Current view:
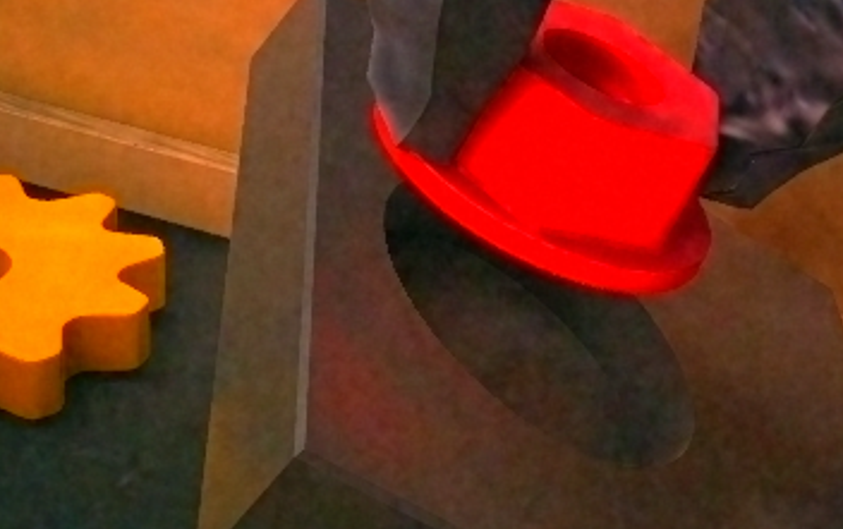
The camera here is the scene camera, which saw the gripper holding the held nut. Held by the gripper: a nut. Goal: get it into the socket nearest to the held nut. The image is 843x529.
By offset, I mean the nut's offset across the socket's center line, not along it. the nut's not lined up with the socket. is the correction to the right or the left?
to the right
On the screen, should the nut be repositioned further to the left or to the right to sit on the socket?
It should be repositioned further to the right.
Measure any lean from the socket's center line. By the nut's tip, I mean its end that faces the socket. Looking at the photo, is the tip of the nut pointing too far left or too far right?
It's pointing too far right.
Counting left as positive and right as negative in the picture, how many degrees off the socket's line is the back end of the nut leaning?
11.4°
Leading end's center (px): [538, 183]
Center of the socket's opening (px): [543, 314]
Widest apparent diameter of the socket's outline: 390 px
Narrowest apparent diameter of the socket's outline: 173 px
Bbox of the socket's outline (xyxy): [383, 173, 694, 467]
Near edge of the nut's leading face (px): [480, 243]
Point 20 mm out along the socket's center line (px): [675, 170]
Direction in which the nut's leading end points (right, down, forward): [-0.46, 0.82, 0.32]
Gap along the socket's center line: 0.010 m
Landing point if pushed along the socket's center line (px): [472, 258]
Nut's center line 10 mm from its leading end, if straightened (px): [604, 108]
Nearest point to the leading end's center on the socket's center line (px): [611, 240]
